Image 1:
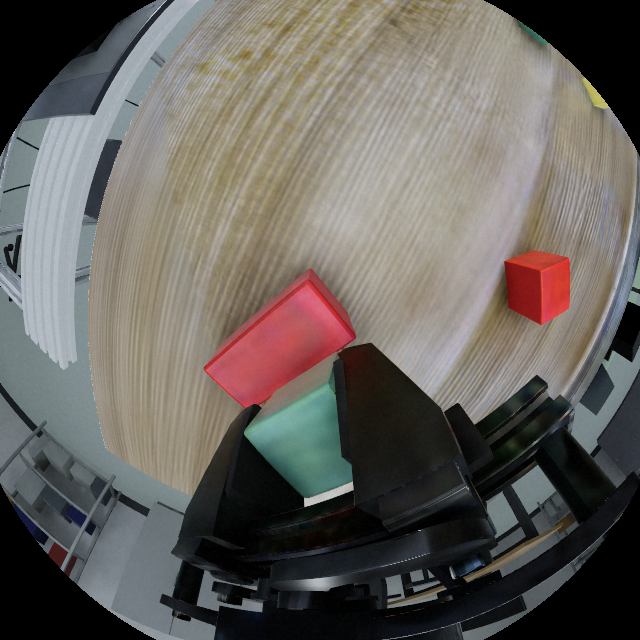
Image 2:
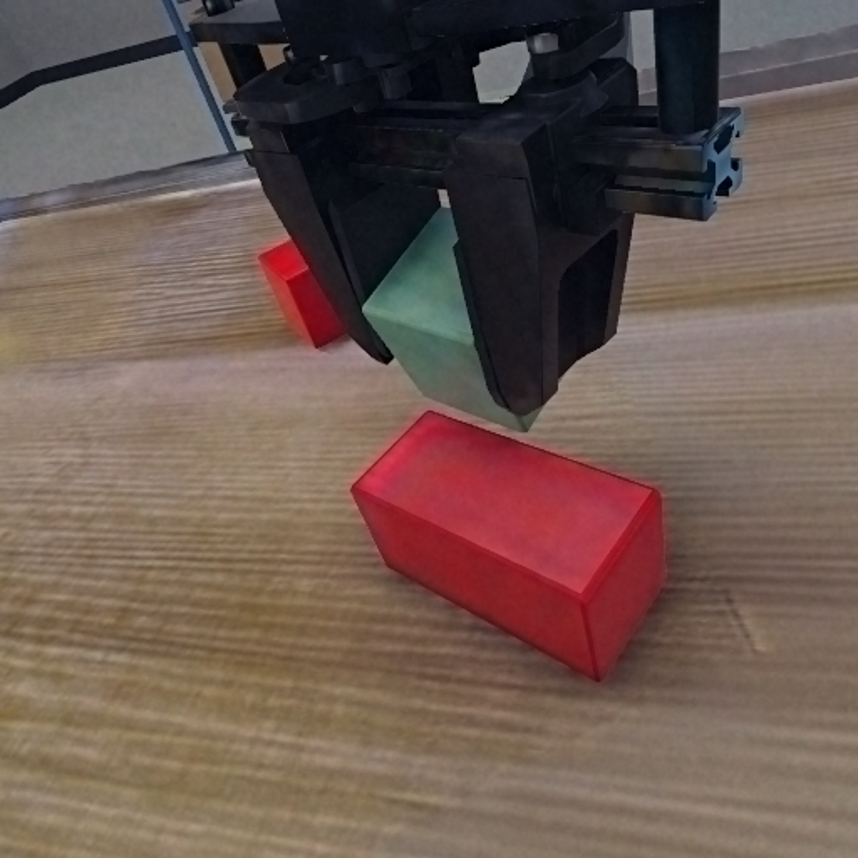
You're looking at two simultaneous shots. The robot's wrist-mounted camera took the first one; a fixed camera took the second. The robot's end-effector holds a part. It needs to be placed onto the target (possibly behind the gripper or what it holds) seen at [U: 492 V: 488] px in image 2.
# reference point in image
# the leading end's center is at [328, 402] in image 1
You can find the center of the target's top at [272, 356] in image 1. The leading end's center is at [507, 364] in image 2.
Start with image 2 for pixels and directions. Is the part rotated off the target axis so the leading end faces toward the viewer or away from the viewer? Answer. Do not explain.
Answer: away

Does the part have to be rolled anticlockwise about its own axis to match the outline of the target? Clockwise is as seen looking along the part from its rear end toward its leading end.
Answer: yes

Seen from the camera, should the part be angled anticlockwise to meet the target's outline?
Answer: Yes

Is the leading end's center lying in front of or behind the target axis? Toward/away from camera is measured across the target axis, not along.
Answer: behind

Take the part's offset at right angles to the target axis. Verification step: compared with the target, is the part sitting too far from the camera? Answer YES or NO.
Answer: YES

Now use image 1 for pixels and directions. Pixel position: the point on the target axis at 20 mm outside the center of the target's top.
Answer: [263, 386]

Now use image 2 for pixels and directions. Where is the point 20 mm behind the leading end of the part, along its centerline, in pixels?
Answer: [474, 303]

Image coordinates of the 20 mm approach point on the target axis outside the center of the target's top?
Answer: [472, 417]

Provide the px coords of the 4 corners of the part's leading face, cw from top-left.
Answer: [490, 302], [598, 327], [527, 437], [422, 398]

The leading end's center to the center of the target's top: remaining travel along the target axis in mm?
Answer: 13.0 mm

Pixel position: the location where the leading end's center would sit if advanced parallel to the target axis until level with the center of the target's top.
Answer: [517, 408]

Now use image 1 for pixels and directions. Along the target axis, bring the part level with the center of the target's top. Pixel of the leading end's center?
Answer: [327, 382]

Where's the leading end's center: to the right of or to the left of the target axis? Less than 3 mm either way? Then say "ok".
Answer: right

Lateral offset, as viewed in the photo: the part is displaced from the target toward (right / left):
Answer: Right

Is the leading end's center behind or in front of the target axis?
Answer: behind

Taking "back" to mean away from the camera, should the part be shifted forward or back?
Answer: forward
